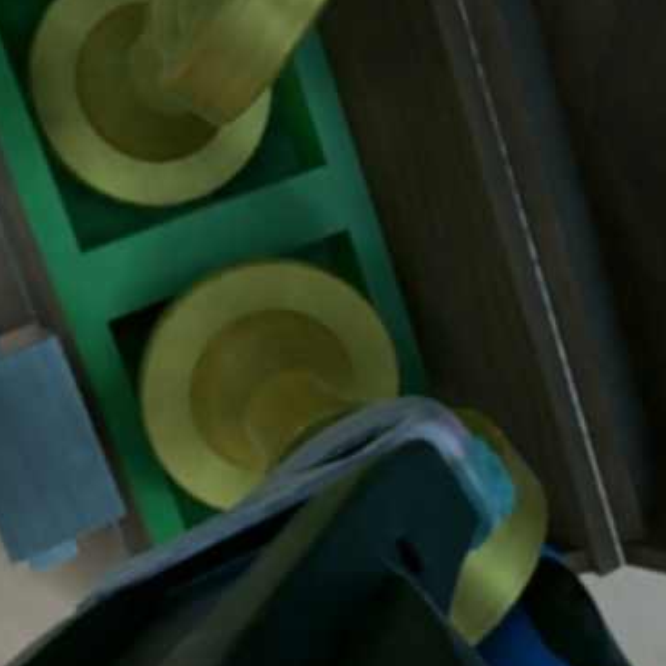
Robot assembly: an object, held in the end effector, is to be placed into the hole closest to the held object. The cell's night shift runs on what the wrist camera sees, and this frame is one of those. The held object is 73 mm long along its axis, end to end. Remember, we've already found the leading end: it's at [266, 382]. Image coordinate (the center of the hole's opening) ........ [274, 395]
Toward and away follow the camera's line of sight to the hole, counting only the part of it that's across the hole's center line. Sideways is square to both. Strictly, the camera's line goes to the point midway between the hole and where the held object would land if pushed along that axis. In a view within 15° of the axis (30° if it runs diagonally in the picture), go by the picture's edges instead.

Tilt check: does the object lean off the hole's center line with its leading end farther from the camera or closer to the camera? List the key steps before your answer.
Leading end at [266, 382]
50 mm back along its center line: [363, 503]
If it were straight, that would be at [420, 450]
The difference has a component of 27.8 px closer to the camera
At about 8.53 px/mm, that's 27.8 / 8.53 = 3.3 mm
Its back end leans asin(3.3 / 50) = 4° that way, so its leading end points farther from the camera
=> farther
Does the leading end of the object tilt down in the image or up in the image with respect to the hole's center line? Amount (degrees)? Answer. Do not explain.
8° up
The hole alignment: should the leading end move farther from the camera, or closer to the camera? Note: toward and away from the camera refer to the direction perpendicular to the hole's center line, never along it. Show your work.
Leading end at [266, 382], hole at [274, 395]
Gap along the axis ≈ 5.8 mm
Pushed straight in, it lands at [254, 377]
Its miss has a component of 25.6 px closer to the camera
Scale that way ≈ 5.72 px/mm
Offset = 25.6 / 5.72 = 4.5 mm
=> farther
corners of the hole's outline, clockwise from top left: [104, 320], [348, 226], [424, 461], [198, 569]
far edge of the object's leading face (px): [372, 432]
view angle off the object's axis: 19°
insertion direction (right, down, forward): [-0.31, -0.06, 0.95]
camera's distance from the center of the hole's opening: 14.9 cm
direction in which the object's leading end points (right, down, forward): [-0.18, -0.17, 0.97]
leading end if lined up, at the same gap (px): [286, 400]
